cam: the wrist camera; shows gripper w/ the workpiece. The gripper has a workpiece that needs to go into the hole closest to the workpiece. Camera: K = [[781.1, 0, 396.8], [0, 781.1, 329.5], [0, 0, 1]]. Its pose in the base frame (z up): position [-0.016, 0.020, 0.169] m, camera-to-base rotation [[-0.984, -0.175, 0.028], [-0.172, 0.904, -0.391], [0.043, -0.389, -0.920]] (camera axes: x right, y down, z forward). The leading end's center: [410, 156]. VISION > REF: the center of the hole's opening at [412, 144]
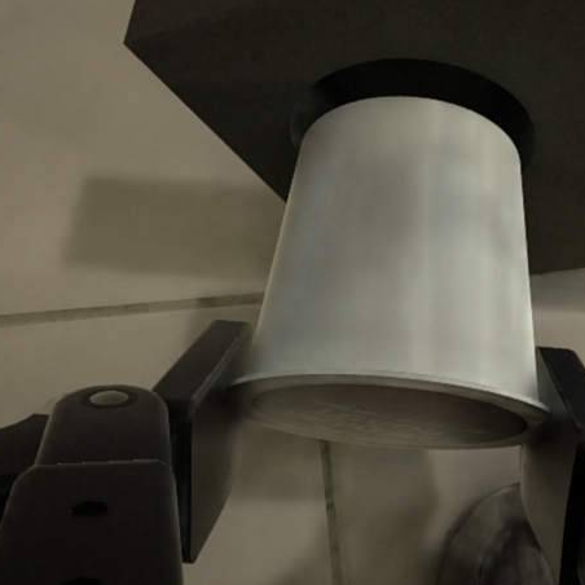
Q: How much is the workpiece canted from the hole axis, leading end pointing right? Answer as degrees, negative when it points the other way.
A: 0

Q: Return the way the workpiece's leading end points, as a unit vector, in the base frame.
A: [0.10, -0.99, 0.08]

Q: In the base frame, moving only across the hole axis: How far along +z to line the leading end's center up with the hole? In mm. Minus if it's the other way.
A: -0.3

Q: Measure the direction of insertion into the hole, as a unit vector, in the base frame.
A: [0.10, -1.00, 0.00]

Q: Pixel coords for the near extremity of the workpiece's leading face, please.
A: [415, 90]

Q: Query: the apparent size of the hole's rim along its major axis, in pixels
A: 246

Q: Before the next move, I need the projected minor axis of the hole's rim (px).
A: 149

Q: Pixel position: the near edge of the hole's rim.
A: [419, 57]

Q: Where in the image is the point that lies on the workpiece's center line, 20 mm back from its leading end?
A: [401, 266]

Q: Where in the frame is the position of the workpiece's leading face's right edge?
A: [518, 165]

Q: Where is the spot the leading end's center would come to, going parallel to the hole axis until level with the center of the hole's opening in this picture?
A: [411, 143]
